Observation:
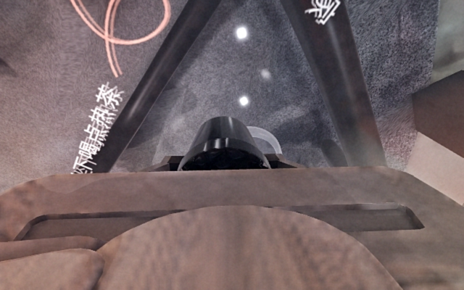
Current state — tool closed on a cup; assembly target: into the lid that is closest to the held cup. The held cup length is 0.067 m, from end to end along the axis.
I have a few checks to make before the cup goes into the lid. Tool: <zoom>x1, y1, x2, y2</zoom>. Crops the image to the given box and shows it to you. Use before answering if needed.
<zoom>90, 10, 320, 240</zoom>
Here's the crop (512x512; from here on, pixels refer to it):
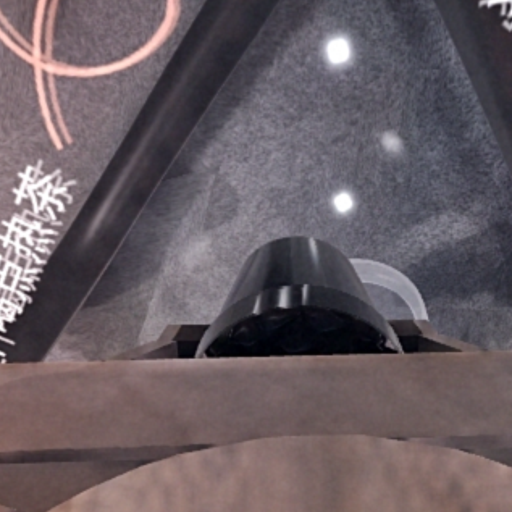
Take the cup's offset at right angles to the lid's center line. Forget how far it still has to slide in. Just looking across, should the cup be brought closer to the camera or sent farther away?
farther away
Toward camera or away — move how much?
29.5 mm away from the camera.
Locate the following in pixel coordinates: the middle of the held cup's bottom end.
x=297, y=292
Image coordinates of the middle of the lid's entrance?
x=352, y=340
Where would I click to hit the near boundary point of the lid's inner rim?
x=349, y=281
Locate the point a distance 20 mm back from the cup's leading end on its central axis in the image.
x=298, y=318
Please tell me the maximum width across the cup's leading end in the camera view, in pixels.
123
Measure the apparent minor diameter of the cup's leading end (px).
108
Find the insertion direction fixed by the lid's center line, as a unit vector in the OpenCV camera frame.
[-0.03, -0.51, 0.86]
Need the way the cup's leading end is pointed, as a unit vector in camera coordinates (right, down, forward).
[-0.05, -0.49, 0.87]
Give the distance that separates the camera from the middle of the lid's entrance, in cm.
21.9 cm
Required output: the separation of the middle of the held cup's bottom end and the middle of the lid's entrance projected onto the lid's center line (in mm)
4.1
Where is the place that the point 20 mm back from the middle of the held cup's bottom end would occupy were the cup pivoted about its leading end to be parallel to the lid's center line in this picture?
x=297, y=318
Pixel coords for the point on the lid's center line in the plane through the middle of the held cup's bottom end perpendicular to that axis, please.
x=353, y=346
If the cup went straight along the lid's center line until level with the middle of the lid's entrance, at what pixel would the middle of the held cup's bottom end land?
x=297, y=287
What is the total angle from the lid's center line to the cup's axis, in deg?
1
